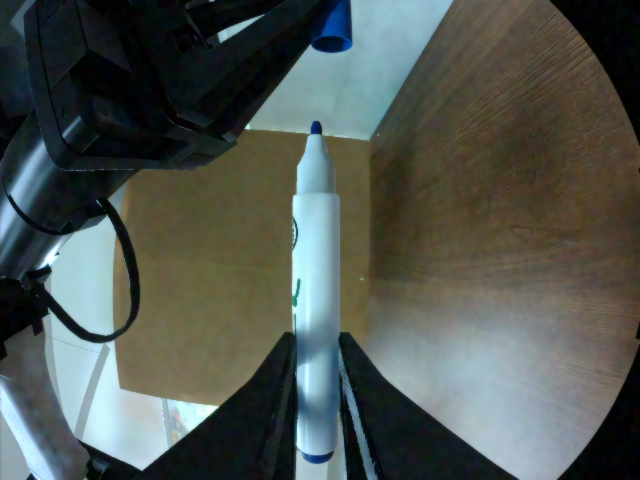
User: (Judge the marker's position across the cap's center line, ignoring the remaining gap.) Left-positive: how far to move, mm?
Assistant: -5.3 mm
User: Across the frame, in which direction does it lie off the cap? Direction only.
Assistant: left
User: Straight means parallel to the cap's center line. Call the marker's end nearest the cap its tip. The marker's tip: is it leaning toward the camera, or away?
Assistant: away
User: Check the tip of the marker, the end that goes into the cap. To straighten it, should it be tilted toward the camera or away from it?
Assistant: Toward the camera
